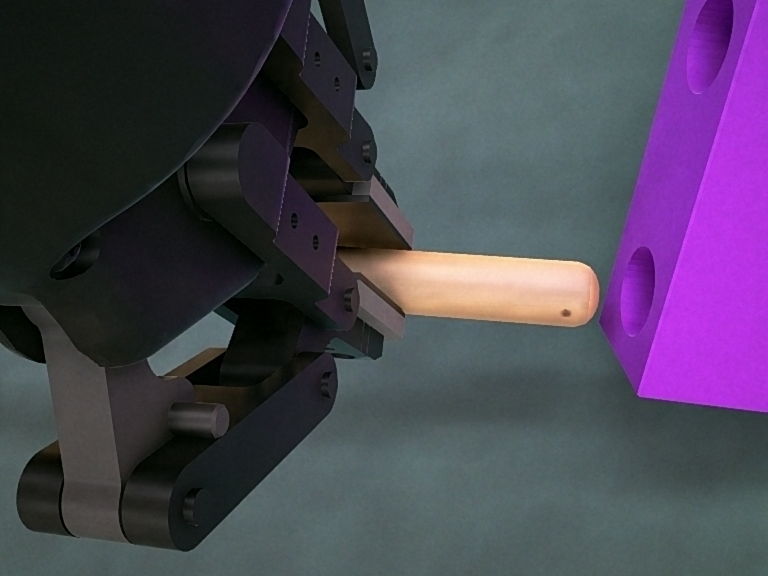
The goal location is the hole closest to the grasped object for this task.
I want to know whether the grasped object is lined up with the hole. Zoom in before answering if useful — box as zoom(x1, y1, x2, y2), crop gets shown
zoom(300, 140, 690, 530)
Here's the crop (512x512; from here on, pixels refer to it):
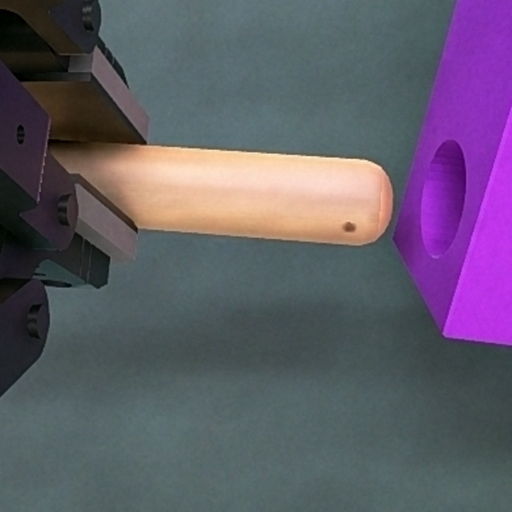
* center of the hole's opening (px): (442, 198)
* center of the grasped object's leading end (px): (391, 204)
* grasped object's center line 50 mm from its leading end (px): (116, 184)
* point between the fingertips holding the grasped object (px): (80, 180)
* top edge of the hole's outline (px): (450, 138)
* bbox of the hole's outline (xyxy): [420, 139, 466, 257]
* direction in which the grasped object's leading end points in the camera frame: [0.99, 0.07, -0.14]
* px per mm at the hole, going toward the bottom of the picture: 5.8
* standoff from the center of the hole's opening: 6 mm
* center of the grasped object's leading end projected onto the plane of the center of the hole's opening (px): (423, 209)
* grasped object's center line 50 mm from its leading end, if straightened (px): (116, 169)

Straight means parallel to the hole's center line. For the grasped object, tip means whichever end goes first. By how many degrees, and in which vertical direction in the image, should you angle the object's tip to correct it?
3° down

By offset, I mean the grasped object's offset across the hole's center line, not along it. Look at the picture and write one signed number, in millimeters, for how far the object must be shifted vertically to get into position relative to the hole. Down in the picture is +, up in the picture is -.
-2 mm

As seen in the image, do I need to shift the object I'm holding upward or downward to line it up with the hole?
upward

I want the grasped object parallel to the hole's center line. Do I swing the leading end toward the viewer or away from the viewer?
away

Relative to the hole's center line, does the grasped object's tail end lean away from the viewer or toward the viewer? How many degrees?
away, 12 degrees

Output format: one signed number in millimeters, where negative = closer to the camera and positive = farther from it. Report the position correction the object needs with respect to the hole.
-9
